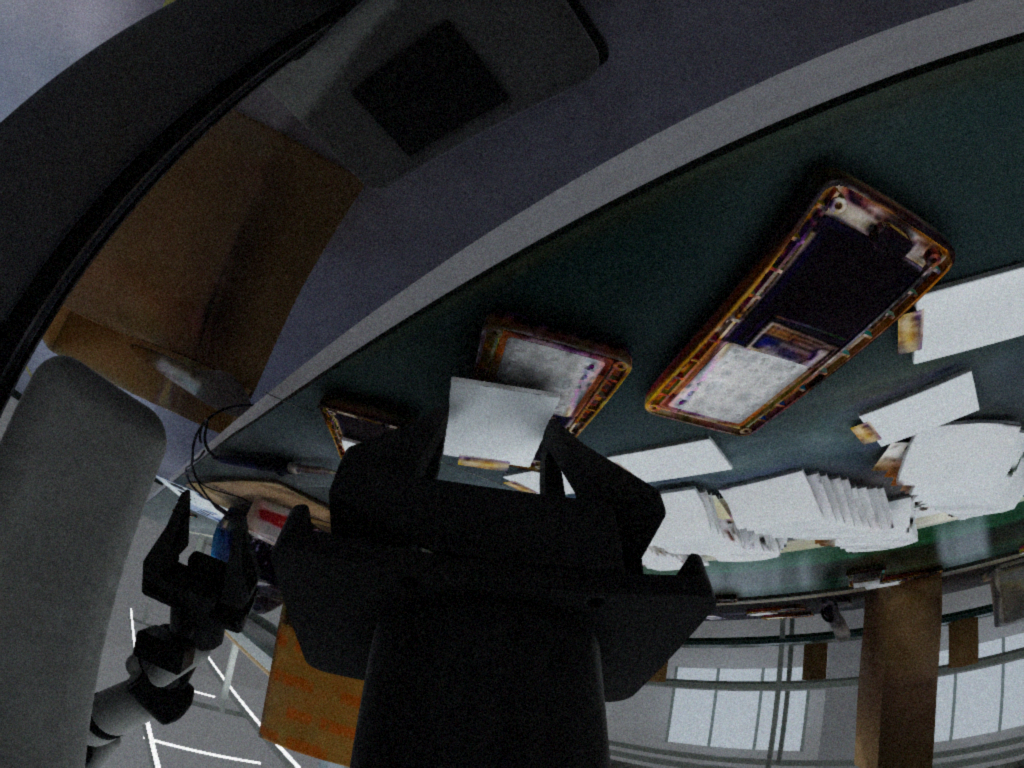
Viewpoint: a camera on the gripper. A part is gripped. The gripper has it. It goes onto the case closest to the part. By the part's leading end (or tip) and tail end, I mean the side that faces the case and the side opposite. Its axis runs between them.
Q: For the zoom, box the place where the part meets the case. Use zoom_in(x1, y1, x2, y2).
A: zoom_in(320, 120, 680, 480)
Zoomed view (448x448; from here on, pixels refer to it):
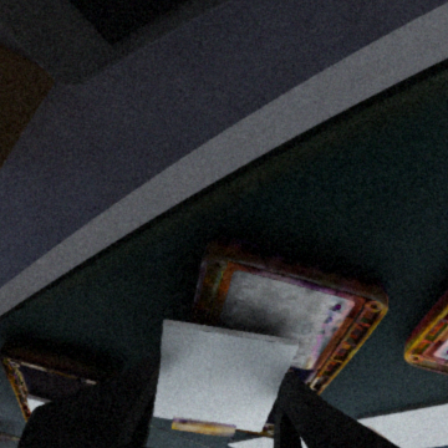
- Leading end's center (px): (218, 379)
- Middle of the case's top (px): (253, 371)
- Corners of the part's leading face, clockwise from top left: (163, 318), (299, 339), (261, 427), (154, 411)
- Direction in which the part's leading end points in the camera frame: [0.07, -0.79, 0.61]

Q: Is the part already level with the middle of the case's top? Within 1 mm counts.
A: No
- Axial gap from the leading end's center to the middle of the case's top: 9 mm
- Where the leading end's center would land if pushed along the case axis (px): (223, 355)

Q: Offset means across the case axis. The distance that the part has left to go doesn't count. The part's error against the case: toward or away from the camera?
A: Toward

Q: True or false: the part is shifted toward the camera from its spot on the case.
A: True

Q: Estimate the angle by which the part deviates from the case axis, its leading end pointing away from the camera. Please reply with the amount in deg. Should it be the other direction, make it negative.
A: 7

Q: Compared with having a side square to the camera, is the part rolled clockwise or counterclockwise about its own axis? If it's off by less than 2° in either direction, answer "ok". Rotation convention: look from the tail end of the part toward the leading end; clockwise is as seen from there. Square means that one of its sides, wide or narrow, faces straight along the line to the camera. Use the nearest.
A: Clockwise

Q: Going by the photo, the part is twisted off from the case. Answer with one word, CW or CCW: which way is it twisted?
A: CCW

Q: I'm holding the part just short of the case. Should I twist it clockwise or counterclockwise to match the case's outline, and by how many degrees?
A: Clockwise, 2 degrees.

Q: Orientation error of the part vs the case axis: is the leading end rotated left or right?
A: Left
